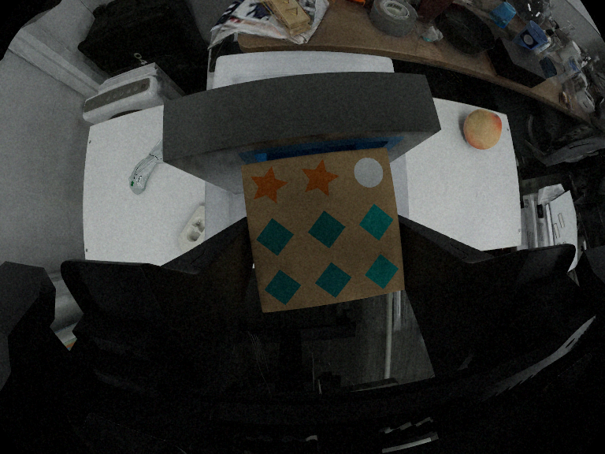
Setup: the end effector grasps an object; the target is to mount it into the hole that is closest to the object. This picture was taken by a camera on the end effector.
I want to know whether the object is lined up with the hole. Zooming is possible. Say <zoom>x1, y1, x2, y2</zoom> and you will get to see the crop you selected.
<zoom>170, 20, 500, 350</zoom>
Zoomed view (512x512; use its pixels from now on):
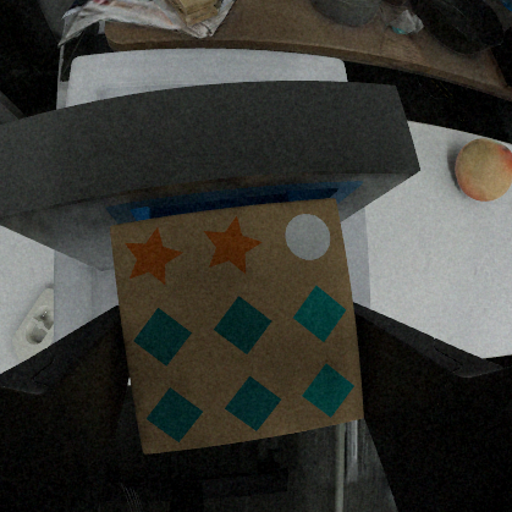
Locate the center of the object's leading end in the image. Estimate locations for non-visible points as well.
[219, 230]
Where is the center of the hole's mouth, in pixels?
[229, 221]
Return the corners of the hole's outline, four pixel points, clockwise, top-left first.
[128, 209], [341, 187], [292, 231], [153, 247]
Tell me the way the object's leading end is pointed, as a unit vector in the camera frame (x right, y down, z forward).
[-0.13, -0.99, -0.02]
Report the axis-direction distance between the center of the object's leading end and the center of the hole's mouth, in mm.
5 mm
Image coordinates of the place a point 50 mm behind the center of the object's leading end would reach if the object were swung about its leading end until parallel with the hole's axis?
[240, 388]
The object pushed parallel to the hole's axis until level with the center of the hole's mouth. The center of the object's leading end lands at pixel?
[217, 214]
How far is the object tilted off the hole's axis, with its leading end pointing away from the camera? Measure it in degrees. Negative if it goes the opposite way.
0
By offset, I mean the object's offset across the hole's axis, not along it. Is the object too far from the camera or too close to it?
Too close to the camera, by 12 mm.
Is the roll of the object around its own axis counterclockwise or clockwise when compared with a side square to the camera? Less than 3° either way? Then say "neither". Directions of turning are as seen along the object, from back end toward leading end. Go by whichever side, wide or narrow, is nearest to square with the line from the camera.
clockwise
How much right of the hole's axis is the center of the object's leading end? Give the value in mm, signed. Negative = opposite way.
-4
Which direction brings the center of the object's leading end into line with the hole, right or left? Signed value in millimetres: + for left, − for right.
-4
